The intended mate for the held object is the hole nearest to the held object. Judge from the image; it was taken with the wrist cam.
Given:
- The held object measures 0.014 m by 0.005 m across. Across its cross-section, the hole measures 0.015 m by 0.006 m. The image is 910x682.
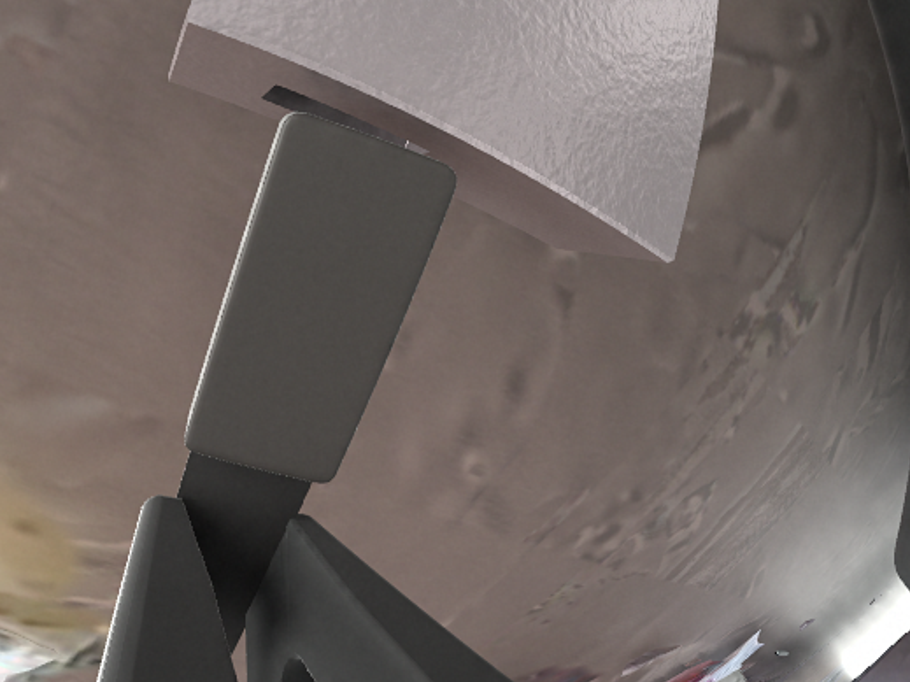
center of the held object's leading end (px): [373, 136]
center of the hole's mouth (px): [345, 123]
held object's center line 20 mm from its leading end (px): [291, 363]
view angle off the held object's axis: 89.3°
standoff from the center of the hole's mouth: 2.2 mm
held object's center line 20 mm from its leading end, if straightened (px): [289, 381]
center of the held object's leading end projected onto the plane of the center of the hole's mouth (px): [381, 110]
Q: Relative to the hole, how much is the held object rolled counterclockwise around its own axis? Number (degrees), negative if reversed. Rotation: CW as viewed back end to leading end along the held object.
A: 7.8
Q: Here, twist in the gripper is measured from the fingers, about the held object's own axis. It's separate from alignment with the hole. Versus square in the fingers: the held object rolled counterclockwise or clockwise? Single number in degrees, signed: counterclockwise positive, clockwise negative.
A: 9.2
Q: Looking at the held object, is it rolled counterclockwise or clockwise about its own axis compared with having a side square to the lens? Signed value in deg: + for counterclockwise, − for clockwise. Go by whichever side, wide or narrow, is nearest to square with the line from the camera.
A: -11.7
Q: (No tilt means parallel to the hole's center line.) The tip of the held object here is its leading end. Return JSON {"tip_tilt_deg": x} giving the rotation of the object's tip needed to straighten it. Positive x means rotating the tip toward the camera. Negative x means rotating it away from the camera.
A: {"tip_tilt_deg": -14.6}
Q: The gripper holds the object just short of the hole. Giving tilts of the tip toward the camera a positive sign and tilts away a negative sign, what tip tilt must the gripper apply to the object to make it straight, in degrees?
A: -14.6°
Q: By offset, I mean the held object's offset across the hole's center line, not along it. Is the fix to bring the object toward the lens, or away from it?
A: Away from the lens, 7.0 mm.
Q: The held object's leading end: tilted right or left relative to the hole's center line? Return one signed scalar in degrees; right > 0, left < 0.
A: 0.6
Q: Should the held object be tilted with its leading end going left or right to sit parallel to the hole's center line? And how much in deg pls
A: 0.6° left
